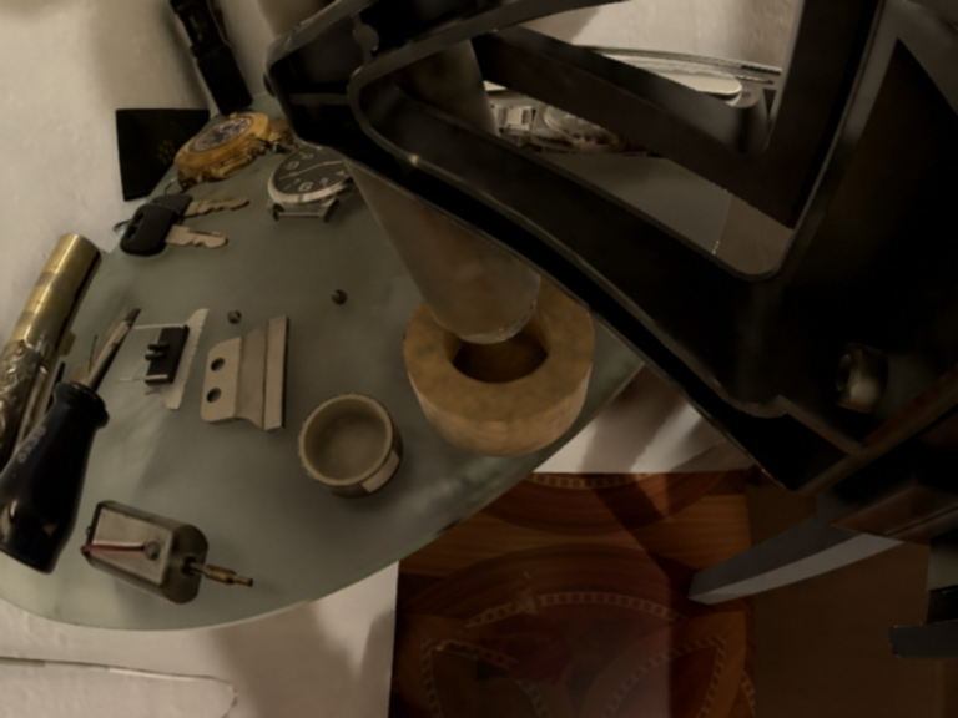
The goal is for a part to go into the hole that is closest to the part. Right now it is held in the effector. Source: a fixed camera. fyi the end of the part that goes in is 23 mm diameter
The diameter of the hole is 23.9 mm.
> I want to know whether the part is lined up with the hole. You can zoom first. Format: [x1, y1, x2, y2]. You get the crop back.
[260, 10, 700, 450]
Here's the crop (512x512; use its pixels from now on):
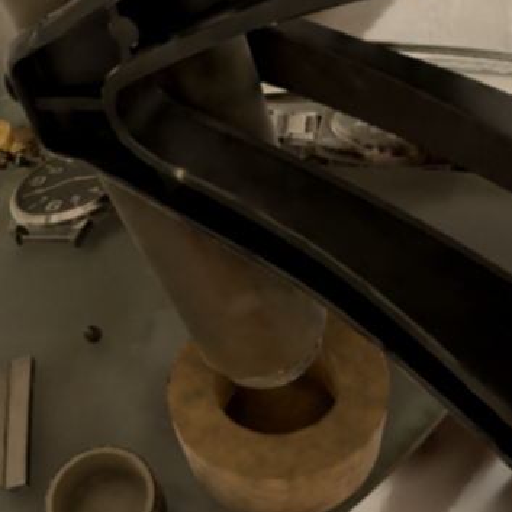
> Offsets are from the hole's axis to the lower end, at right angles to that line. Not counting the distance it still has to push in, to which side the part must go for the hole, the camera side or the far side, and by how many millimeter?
To the camera side, 3 mm.
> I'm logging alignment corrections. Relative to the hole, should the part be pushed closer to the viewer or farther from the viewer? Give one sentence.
It should be pushed closer to the viewer.
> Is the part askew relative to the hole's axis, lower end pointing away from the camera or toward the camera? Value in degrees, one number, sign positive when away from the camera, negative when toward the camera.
-1
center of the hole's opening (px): [277, 378]
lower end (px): [269, 345]
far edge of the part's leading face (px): [265, 307]
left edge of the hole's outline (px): [212, 385]
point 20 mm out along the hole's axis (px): [269, 303]
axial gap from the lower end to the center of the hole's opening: 6 mm
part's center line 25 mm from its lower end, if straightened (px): [256, 237]
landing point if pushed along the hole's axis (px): [271, 366]
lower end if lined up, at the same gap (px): [275, 357]
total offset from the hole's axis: 3 mm
